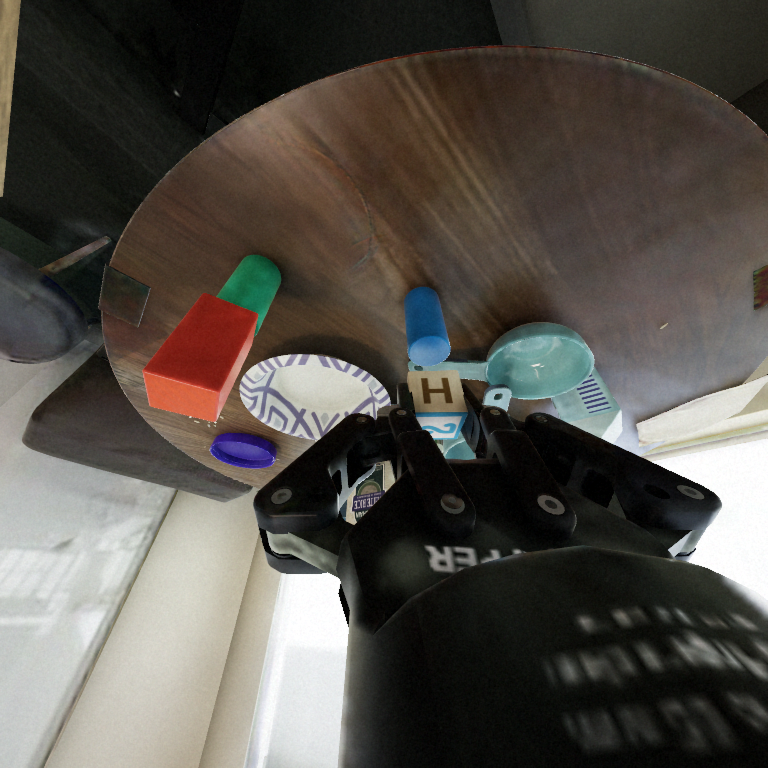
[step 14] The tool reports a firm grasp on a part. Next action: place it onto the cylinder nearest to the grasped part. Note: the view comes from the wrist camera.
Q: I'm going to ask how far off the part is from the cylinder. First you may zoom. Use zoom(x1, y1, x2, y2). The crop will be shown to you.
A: zoom(360, 310, 520, 470)
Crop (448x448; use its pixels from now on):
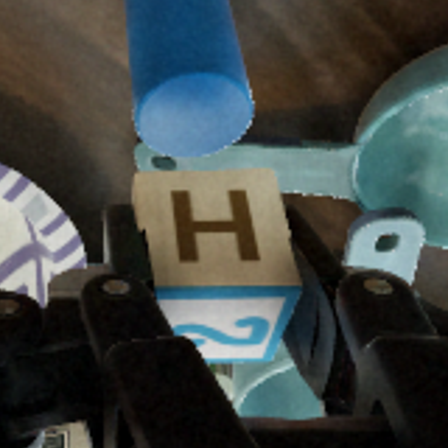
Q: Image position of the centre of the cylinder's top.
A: (193, 119)
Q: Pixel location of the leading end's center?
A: (195, 210)
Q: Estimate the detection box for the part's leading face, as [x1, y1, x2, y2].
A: [126, 165, 275, 249]
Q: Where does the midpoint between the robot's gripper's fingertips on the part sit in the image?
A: (196, 244)
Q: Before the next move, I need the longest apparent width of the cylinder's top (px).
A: 121 px
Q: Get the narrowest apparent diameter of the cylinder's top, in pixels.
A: 84 px
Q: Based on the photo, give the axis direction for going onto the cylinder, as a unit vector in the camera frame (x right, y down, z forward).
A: [0.00, -0.77, 0.63]
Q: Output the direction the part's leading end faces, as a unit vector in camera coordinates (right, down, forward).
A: [-0.01, -0.78, 0.63]
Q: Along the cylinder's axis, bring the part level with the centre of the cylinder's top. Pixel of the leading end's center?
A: (184, 130)
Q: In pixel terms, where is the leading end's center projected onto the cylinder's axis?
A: (206, 199)
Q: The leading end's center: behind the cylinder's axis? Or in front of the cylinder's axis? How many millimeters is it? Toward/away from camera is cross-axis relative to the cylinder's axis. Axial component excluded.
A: behind, 3 mm
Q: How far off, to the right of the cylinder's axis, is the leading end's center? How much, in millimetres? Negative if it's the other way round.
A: -3
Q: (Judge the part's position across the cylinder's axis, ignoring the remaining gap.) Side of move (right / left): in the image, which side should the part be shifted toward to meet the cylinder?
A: Right
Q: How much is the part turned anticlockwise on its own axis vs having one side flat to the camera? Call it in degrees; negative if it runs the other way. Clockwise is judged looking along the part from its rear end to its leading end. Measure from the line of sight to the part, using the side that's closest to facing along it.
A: -11.3
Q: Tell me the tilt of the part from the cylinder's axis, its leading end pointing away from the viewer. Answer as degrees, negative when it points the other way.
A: -0.7
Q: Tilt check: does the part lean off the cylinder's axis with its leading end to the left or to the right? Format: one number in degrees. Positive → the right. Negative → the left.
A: -0.2
